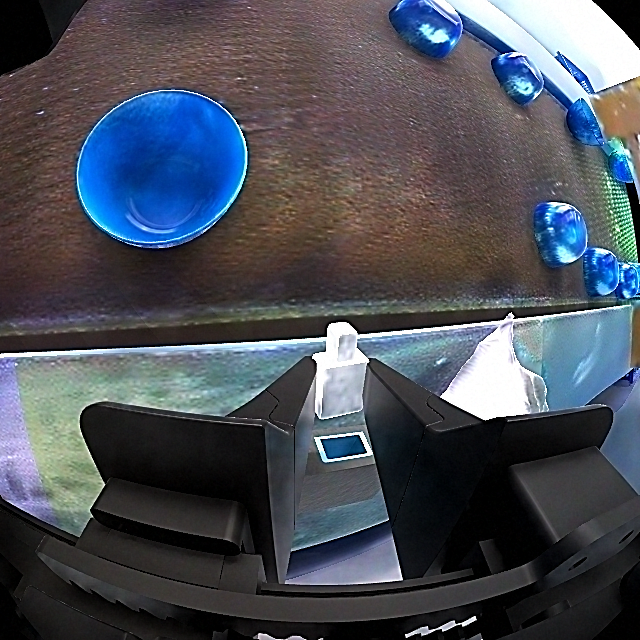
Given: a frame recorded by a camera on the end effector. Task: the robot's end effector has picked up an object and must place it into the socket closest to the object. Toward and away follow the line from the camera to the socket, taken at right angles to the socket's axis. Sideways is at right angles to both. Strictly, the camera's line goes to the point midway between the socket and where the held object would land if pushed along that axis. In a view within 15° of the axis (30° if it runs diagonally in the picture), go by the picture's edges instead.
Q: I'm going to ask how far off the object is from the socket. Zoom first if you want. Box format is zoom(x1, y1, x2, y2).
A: zoom(200, 290, 410, 500)
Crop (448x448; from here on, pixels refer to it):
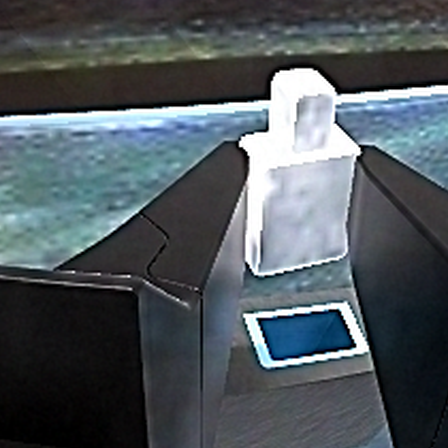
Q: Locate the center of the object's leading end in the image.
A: (291, 253)
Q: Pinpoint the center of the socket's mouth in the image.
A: (307, 333)
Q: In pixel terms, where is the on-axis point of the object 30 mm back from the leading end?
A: (306, 93)
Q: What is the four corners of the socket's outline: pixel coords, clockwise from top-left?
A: (256, 318), (339, 308), (358, 348), (272, 361)
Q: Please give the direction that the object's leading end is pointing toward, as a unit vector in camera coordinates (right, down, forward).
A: [-0.05, 0.92, 0.39]
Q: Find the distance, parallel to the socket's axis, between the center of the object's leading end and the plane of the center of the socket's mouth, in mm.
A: 21.0 mm
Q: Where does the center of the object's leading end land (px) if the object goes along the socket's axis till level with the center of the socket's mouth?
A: (259, 322)
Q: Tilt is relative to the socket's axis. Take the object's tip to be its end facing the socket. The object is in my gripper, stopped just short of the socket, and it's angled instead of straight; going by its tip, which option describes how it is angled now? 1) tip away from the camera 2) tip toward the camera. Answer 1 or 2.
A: 2
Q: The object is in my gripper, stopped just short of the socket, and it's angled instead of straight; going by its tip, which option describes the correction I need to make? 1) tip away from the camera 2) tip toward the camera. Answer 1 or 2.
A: 1
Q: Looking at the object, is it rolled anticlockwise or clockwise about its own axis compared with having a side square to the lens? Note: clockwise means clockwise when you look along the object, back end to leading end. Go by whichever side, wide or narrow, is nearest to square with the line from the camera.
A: Anticlockwise
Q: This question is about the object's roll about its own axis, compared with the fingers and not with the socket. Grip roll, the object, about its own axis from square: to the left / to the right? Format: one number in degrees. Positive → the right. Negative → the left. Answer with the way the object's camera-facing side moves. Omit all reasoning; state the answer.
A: 21
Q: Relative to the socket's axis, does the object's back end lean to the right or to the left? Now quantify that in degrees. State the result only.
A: Left, 14°
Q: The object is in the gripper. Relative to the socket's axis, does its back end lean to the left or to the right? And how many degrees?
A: Left, 14°
